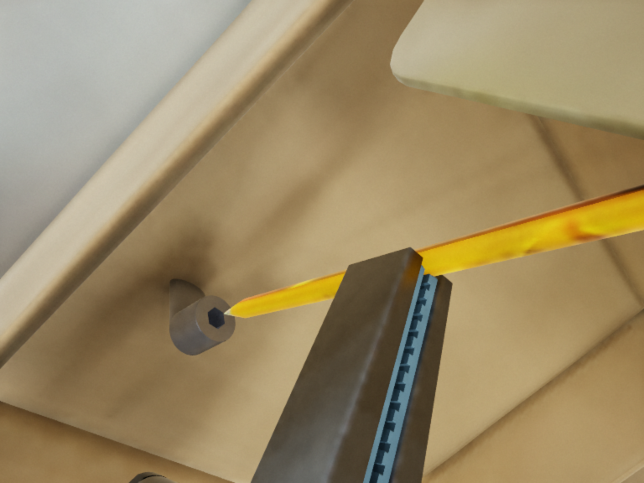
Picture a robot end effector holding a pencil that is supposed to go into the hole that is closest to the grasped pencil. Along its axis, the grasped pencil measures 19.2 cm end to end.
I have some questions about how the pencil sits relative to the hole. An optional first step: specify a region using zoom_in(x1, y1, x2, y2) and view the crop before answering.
zoom_in(180, 250, 280, 350)
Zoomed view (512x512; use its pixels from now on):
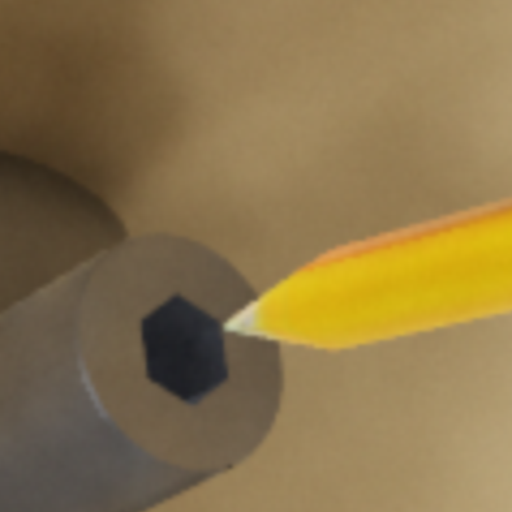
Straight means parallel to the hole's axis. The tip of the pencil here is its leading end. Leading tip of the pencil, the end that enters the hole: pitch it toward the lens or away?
Toward the lens
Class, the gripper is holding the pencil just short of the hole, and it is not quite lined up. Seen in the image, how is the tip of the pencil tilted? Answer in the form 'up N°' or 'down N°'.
up 7°
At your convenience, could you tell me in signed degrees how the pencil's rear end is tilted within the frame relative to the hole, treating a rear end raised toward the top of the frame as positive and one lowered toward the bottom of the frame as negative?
-7°
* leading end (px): [226, 326]
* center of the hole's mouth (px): [184, 349]
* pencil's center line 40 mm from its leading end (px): [469, 264]
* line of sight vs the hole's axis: 43°
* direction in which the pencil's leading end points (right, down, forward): [-0.60, 0.23, 0.76]
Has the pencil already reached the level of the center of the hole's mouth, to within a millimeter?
no
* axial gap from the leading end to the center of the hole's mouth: 6.0 mm
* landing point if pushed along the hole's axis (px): [183, 350]
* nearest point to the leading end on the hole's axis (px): [228, 326]
